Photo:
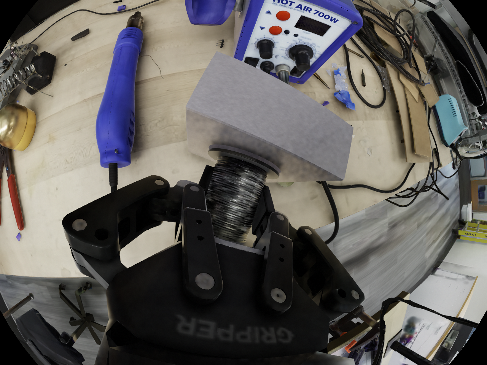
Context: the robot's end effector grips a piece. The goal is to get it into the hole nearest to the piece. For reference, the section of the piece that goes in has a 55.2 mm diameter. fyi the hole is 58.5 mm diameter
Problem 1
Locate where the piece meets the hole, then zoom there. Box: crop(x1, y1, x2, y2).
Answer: crop(140, 110, 290, 260)
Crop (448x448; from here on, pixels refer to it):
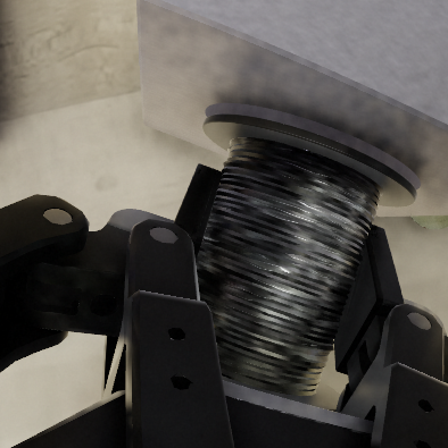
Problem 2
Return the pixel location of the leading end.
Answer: (309, 160)
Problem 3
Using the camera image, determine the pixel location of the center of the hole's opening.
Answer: (311, 151)
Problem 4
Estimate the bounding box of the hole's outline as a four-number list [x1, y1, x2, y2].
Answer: [205, 103, 420, 192]
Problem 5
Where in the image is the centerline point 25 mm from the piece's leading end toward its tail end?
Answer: (275, 256)
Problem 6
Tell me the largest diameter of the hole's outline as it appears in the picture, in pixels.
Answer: 228
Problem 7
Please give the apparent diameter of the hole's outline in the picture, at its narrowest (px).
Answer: 49
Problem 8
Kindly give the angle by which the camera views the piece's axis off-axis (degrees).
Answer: 78.3
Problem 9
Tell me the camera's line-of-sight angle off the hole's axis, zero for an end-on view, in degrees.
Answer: 77.7
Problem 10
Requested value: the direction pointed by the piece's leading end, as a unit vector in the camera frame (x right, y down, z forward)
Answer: [0.33, -0.94, 0.11]
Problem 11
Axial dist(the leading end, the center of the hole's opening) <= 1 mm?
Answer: no
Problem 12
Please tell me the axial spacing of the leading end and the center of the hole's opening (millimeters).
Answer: 3.6
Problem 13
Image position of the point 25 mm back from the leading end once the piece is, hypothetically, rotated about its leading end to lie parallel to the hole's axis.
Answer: (275, 256)
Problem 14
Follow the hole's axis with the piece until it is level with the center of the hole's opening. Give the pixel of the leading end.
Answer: (314, 147)
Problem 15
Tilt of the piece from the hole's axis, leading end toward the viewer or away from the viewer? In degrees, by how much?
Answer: 0.4° away
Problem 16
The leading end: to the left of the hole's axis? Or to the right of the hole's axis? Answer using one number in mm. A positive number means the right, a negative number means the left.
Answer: 0.3
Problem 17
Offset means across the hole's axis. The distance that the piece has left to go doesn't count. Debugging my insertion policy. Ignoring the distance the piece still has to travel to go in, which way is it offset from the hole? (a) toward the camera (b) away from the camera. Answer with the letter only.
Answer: a
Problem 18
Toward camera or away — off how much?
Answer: 6.3 mm toward the camera.
